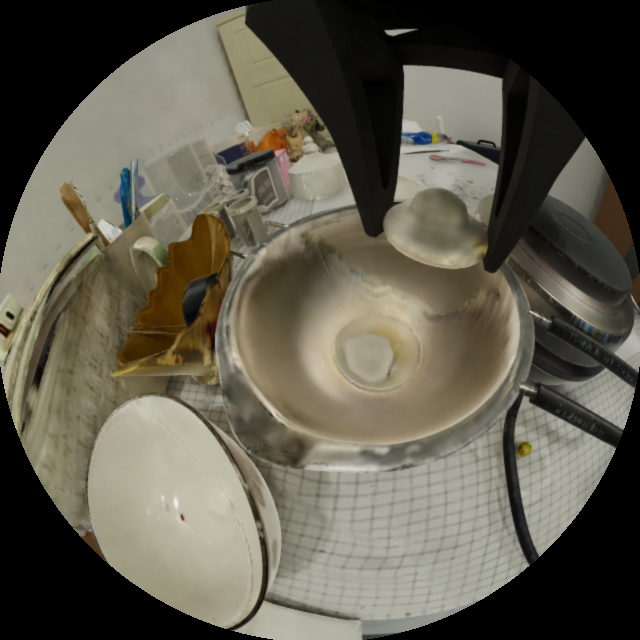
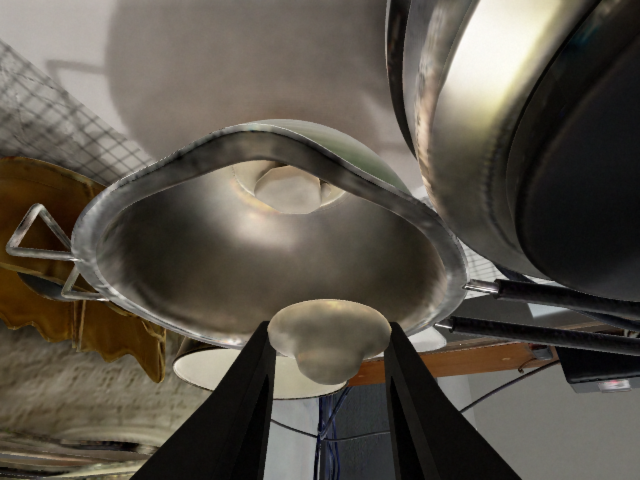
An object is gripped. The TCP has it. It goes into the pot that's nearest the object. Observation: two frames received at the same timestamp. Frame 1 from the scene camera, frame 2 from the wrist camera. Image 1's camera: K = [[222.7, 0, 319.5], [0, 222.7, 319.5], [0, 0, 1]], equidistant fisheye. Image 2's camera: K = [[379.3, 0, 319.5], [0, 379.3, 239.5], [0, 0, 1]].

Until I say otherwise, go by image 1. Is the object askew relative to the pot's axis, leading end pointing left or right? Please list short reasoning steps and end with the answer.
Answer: Leading end at (435, 237)
10 mm back along its center line: (439, 211)
If it were straight, that would be at (438, 211)
The difference has a component of 1.0 px right
At about 3.12 px/mm, that's 1.0 / 3.12 = 0.3 mm
Its rear end leans asin(0.3 / 10) = 2° that way, so its leading end points left
Answer: left

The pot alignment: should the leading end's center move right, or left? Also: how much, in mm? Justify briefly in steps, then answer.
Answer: Leading end at (435, 237), pot at (374, 278)
Gap along the axis ≈ 15.7 mm
Pushed straight in, it lands at (429, 272)
Its miss has a component of 54.3 px right
Scale that way ≈ 2.64 px/mm
Offset = 54.3 / 2.64 = 20.6 mm
Answer: left, 20.6 mm

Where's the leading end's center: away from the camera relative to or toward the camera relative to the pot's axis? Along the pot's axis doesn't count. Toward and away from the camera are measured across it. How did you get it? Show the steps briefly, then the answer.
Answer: Image 1: leading end at (435, 237), pot at (374, 278)
Image 2: leading end at (329, 323), pot at (278, 292)
Let g be the gap along the axis, d the offset away from image 1's camera, and s the offset to the right in image 1
s ≈ 20.6 mm
In image 1 it looks 13.5 mm out along the axis: 0.72 g + 0.68 d - 0.12 s = 13.5
In image 2 it looks 7.5 mm out along the axis: 0.9 g - 0.41 d - 0.18 s = 7.5
Solving: g = 15.6 mm, d = 6.9 mm
Answer: away

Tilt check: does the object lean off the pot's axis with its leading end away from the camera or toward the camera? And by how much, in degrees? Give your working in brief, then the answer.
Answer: If it were straight, the object would be seen about 58° from end-on
It's seen about 59° from end-on
Its rear end leans 59 - 58 = 1° away from the camera, so its leading end points toward the camera
Answer: toward, 1 deg
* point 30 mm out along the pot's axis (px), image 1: (369, 203)
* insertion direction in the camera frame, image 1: [0.20, 0.58, 0.79]
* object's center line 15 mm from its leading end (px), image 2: (328, 374)
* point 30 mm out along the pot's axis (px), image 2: (267, 381)
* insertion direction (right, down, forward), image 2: [0.05, -0.82, 0.57]
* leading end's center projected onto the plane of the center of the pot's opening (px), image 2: (330, 277)
